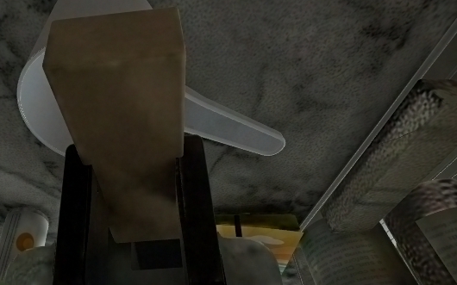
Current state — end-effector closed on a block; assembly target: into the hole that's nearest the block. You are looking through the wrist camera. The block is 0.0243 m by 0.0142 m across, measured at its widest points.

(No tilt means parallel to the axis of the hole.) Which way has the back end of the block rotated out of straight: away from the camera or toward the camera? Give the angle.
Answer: Toward the camera, 7.3°

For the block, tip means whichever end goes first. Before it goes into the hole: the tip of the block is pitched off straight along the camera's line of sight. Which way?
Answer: Away from the lens

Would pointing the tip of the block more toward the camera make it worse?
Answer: No

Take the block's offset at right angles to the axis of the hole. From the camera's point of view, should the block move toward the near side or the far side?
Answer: Toward the near side.

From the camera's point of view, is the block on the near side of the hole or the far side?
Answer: The far side.

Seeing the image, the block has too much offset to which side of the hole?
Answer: The left

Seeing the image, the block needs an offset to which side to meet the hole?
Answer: The right
